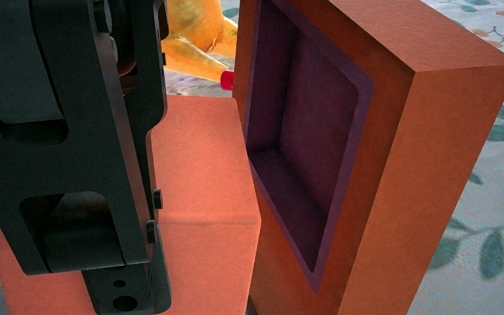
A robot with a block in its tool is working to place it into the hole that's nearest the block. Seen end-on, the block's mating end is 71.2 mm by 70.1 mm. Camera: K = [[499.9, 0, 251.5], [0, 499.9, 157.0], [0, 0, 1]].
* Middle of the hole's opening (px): (287, 129)
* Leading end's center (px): (237, 225)
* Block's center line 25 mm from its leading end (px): (169, 225)
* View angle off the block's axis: 82°
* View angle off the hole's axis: 67°
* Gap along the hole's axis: 19.4 mm
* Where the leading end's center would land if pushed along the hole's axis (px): (286, 217)
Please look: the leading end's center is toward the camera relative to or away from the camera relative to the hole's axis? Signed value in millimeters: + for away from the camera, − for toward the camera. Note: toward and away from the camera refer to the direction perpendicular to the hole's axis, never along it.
13.3
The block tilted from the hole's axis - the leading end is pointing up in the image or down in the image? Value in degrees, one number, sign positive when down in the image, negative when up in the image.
9
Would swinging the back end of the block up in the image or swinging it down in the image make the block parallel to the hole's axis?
Down
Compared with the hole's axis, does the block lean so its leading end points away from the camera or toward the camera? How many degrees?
Toward, 8°
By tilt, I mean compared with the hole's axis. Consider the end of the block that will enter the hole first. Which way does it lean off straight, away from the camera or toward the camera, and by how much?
Toward the camera, 8°
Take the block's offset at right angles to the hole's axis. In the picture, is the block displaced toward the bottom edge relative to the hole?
Yes
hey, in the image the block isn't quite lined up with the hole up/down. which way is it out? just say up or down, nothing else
down
